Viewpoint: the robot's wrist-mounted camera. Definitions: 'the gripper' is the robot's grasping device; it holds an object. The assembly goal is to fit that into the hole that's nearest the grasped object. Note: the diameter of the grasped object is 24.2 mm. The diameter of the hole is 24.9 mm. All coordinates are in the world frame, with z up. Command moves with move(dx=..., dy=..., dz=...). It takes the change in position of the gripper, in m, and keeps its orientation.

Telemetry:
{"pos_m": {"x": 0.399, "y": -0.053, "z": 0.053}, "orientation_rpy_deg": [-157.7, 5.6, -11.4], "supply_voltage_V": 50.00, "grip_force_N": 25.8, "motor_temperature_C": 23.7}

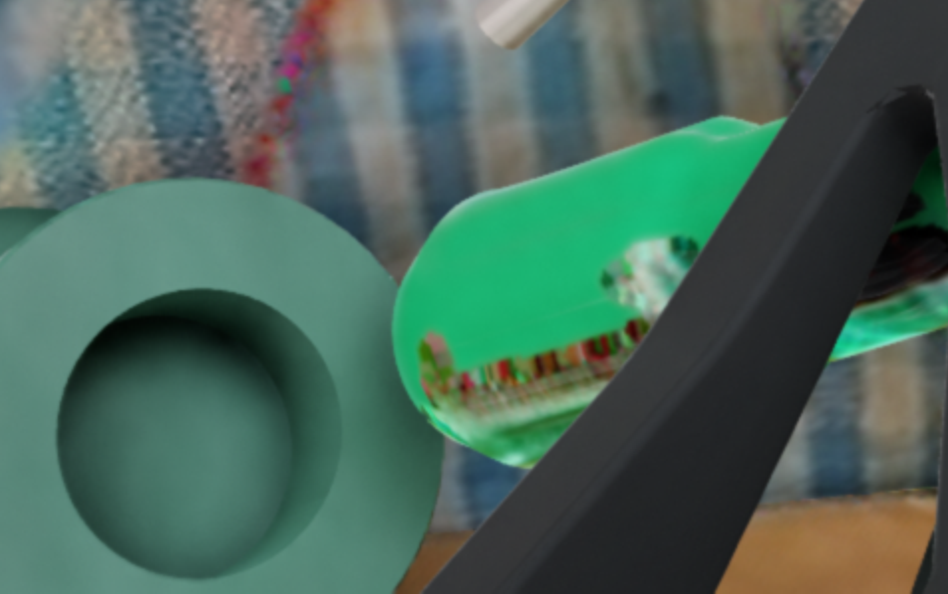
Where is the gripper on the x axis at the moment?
0.399
